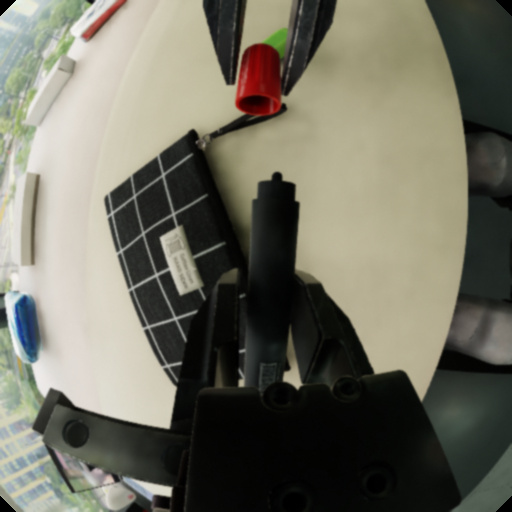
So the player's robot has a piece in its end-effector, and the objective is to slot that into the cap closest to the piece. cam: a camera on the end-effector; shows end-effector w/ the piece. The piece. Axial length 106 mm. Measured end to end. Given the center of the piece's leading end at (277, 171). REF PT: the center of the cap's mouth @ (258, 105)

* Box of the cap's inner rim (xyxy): [238, 95, 277, 114]
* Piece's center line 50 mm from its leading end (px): (270, 294)
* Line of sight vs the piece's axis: 76.3°
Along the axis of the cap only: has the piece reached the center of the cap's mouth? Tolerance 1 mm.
No
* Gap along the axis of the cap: 29.6 mm
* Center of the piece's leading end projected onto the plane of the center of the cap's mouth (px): (279, 108)
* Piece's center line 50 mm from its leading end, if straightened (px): (270, 295)
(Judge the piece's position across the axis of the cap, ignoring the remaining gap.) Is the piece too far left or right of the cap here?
right
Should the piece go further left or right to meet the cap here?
left
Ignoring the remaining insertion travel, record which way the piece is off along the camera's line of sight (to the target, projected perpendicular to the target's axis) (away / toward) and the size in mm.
Away, 1.9 mm
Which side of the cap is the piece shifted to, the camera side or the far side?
The far side, 1.9 mm.
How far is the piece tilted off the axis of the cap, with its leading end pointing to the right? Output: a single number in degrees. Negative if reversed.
0.1
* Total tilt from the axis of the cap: 1.7°
